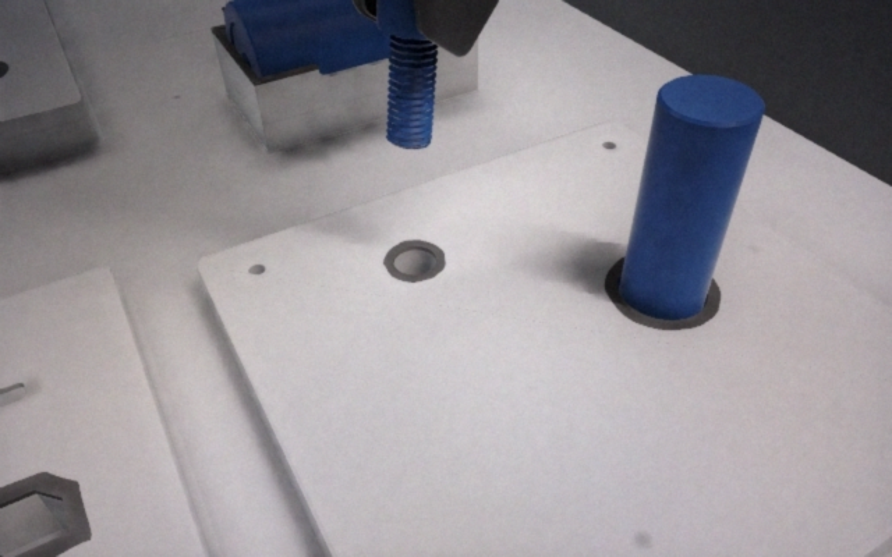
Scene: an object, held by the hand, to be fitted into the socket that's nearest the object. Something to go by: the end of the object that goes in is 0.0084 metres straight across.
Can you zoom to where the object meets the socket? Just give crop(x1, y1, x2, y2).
crop(230, 0, 650, 420)
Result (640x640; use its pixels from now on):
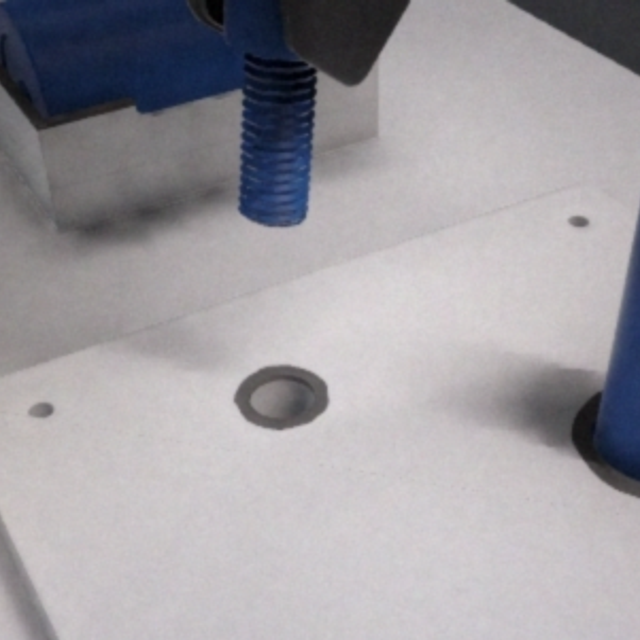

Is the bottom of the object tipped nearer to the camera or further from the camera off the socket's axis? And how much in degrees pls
7 degrees nearer

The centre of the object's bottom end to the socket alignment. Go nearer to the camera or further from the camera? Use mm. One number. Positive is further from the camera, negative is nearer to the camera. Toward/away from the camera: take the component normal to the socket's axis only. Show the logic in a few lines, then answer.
Bottom at (273, 214), socket at (282, 396)
Gap along the axis ≈ 26.4 mm
Pushed straight in, it lands at (283, 381)
Its miss has a component of 14.3 px further from the camera
Scale that way ≈ 4.84 px/mm
Offset = 14.3 / 4.84 = 3.0 mm
Answer: -3.0

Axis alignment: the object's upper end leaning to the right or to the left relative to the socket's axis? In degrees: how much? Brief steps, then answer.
Bottom at (273, 214)
20 mm back along its center line: (284, 44)
If it were straight, that would be at (263, 53)
The difference has a component of 21.5 px to the right
At about 9.26 px/mm, that's 21.5 / 9.26 = 2.3 mm
Its upper end leans asin(2.3 / 20) = 7° that way, so its bottom points to the left
Answer: 7 degrees right
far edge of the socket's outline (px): (280, 374)
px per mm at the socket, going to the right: 7.5
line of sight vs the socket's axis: 49 degrees
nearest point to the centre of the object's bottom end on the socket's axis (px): (271, 227)
